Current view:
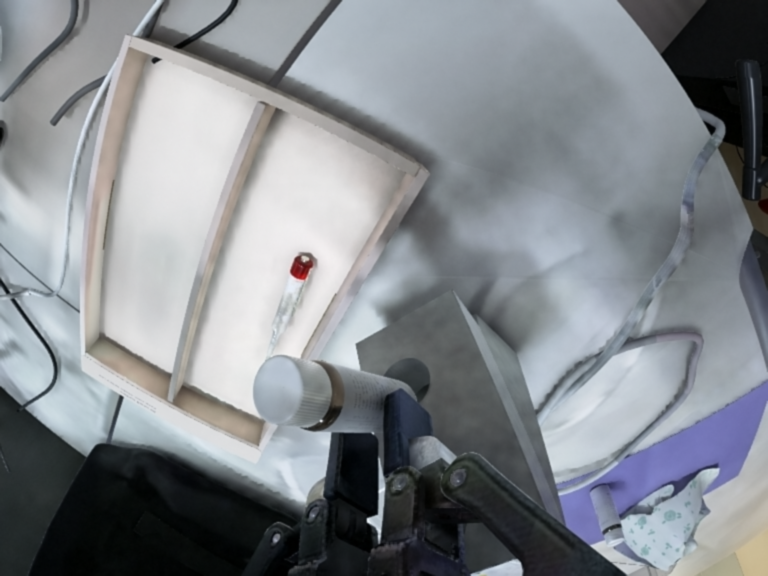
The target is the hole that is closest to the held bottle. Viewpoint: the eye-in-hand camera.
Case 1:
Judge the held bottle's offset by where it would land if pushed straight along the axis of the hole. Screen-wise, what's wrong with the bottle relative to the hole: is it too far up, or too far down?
It's too far down on the screen.
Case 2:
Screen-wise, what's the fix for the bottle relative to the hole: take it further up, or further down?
Take it further up on the screen.
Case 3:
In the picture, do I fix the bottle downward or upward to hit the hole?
Fix it upward in the picture.
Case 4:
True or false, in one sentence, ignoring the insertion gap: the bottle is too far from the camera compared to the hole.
False, it is not too far from the camera.
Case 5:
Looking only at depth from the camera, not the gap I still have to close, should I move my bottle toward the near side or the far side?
Toward the far side.
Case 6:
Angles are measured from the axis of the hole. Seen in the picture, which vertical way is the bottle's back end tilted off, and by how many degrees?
Down, 10.5°
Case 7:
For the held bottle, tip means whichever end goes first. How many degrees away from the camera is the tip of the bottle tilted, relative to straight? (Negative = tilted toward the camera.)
11.1°
